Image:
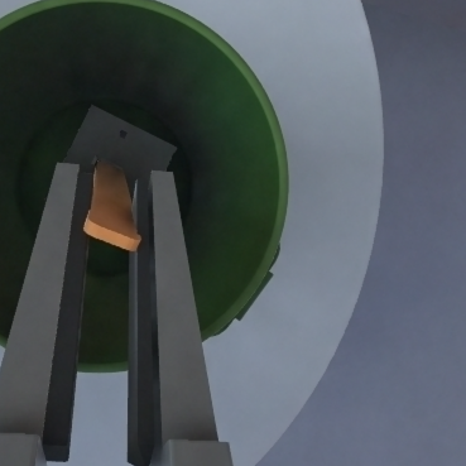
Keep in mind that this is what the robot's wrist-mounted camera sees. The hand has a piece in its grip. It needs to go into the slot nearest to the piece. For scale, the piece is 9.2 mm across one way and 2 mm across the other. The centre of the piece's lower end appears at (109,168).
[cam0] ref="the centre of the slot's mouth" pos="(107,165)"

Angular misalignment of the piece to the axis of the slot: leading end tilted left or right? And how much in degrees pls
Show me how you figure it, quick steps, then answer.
Leading end at (109,168)
50 mm back along its center line: (111,202)
If it were straight, that would be at (111,154)
The difference has a component of 0.0 px left
At about 4.71 px/mm, that's 0.0 / 4.71 = 0.0 mm
Its upper end leans asin(0.0 / 50) = 0° that way
So: 0°

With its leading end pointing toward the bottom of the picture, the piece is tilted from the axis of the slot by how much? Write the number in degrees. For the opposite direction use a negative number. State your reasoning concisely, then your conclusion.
Leading end at (109,168)
50 mm back along its center line: (111,202)
If it were straight, that would be at (111,154)
The difference has a component of 47.5 px toward the bottom of the picture
At about 4.72 px/mm, that's 47.5 / 4.72 = 10.1 mm
Its upper end leans asin(10.1 / 50) = 12° that way, so its leading end points toward the top of the picture
So: -12

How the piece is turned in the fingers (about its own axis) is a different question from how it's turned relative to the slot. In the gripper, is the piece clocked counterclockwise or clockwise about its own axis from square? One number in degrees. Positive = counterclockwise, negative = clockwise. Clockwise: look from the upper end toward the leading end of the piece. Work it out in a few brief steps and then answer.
Across its leading end, its midline runs from (97,162) to (122,173)
Square in the fingers, that would run from (96,166) to (123,169)
So it's rolled about 18° clockwise
So: -18

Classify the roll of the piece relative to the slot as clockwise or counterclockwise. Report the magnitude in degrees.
Counterclockwise, 4°
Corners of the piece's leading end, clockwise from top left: (98,160), (123,170), (120,175), (96,165)
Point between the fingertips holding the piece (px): (112,194)

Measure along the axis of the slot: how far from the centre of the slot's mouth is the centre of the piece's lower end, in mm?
Hard to tell when looking along the axis: roughly 0 to 6 mm. A side view would help.
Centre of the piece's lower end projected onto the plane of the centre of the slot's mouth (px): (109,168)
